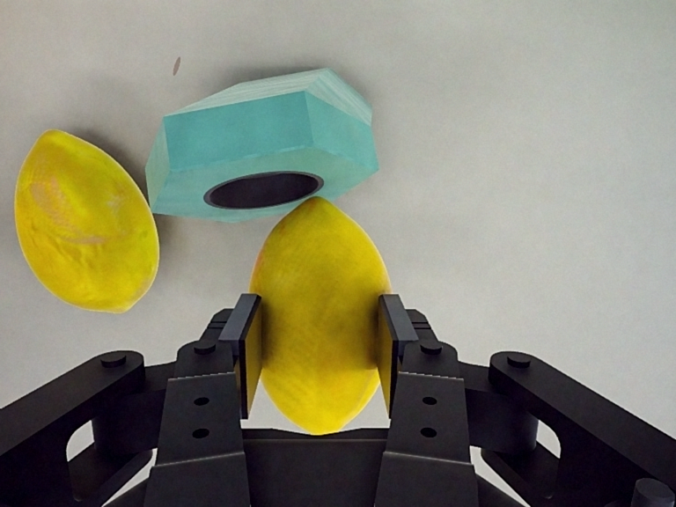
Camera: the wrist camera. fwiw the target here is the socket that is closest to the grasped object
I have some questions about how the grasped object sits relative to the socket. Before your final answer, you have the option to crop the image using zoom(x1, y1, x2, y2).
zoom(50, 80, 440, 470)
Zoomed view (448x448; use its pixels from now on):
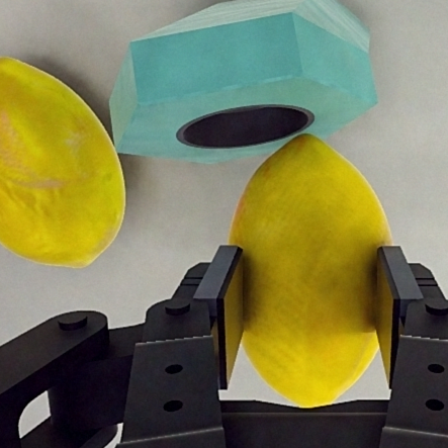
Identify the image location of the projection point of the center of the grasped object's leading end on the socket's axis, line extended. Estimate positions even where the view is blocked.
(248, 139)
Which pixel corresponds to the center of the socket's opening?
(246, 128)
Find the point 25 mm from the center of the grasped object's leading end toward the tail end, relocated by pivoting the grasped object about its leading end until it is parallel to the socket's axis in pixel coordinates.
(320, 216)
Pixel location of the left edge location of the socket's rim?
(183, 138)
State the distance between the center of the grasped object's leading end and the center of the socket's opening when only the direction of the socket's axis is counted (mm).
3.3 mm
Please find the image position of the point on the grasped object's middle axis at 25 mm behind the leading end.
(308, 218)
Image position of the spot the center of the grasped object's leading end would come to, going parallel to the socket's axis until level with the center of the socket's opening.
(303, 122)
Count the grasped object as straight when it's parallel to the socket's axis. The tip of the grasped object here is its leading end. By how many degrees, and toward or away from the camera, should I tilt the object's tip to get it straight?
10 degrees, away from the camera.
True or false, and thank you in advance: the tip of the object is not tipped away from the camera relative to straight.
True
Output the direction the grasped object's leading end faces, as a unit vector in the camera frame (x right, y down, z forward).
[-0.03, -1.00, -0.02]
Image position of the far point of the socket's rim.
(252, 144)
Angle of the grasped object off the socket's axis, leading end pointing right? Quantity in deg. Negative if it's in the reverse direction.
8
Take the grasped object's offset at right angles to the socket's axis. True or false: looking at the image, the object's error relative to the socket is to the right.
True
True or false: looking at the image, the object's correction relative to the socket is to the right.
False
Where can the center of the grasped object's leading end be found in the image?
(305, 133)
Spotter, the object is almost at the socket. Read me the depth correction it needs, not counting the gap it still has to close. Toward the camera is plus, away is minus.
+2.9 mm
